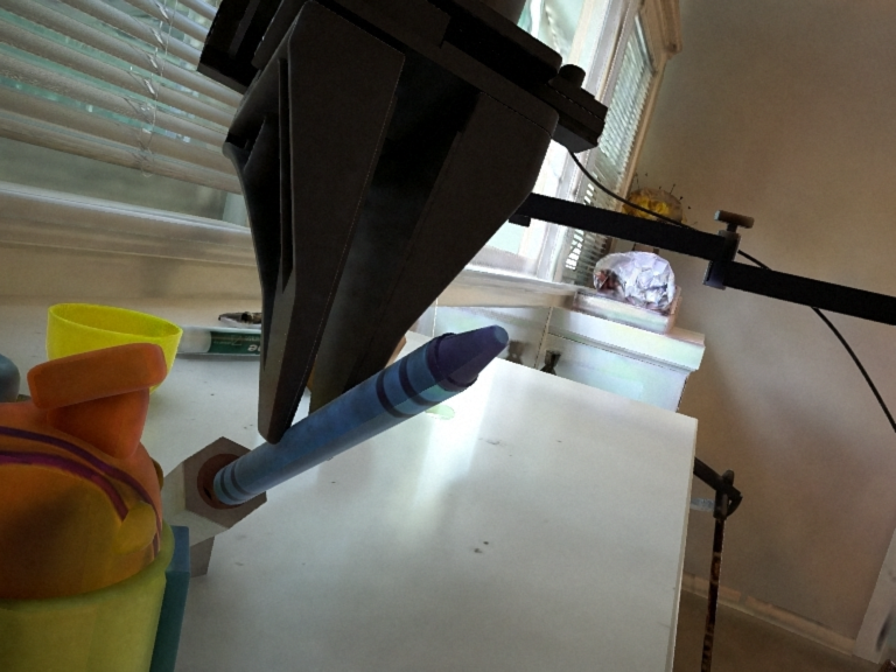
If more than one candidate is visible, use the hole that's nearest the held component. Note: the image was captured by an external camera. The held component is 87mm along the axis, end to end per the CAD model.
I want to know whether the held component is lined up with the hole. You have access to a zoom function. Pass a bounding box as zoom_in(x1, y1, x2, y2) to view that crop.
zoom_in(180, 430, 330, 580)
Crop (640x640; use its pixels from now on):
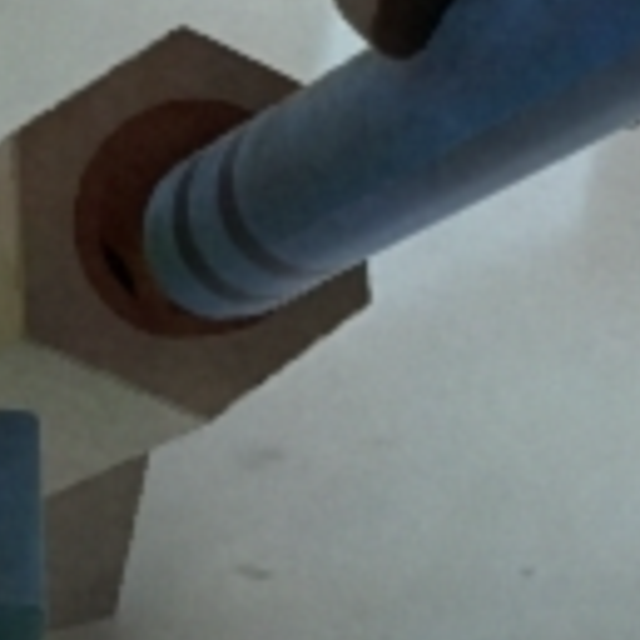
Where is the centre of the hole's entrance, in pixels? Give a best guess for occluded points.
x=197, y=218
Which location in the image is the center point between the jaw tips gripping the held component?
x=473, y=64
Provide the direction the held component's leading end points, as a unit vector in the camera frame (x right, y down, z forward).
[-0.62, 0.37, 0.69]
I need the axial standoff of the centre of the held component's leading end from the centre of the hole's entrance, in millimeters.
3.3 mm
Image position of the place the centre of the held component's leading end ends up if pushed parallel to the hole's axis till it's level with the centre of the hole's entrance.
x=206, y=247
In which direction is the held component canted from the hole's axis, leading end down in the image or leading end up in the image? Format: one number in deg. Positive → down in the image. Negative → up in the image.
4.1
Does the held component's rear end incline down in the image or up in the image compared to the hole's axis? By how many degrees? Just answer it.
up, 4.1 deg
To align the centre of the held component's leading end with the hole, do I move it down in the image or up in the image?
up
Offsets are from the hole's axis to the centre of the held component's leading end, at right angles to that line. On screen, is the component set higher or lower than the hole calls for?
lower
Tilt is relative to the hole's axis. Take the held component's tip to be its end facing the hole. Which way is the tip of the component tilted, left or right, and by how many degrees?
Left, 7.1 degrees
